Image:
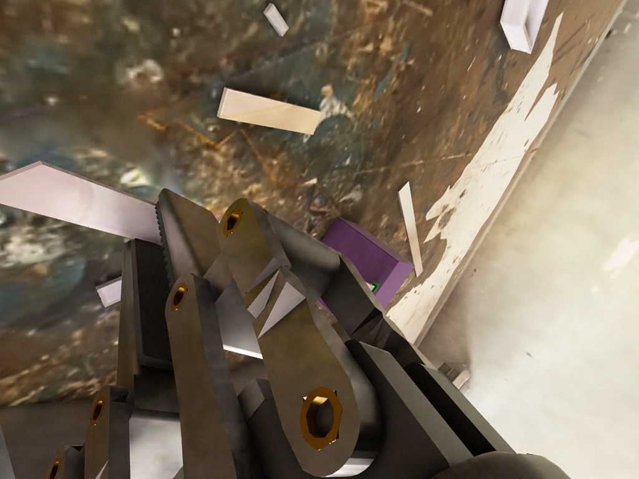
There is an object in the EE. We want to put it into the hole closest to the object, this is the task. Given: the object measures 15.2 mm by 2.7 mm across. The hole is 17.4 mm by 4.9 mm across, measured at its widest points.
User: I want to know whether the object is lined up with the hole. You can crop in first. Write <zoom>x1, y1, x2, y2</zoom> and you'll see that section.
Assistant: <zoom>320, 220, 420, 320</zoom>
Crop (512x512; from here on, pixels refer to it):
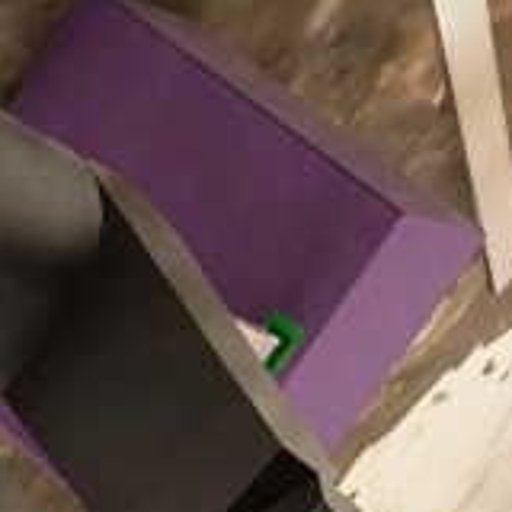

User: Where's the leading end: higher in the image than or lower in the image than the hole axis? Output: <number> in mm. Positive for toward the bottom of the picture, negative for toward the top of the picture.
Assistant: -0.3

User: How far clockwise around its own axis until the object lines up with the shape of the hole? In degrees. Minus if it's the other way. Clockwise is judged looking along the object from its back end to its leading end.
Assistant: -1

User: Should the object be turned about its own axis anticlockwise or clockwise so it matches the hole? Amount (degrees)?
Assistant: anticlockwise, 1°

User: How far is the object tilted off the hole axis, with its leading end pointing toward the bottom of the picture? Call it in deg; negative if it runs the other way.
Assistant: 7
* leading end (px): [245, 371]
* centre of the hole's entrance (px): [253, 373]
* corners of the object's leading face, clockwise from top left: [268, 329], [280, 339], [223, 412], [211, 402]
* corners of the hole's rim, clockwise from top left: [271, 321], [293, 339], [234, 424], [213, 406]
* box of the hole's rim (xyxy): [213, 321, 293, 424]
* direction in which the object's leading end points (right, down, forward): [0.52, 0.25, 0.82]
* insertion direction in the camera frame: [0.53, 0.14, 0.84]
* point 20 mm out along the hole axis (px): [199, 371]
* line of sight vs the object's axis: 25°
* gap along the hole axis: 2.1 mm
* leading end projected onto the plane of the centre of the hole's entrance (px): [250, 371]
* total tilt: 7°
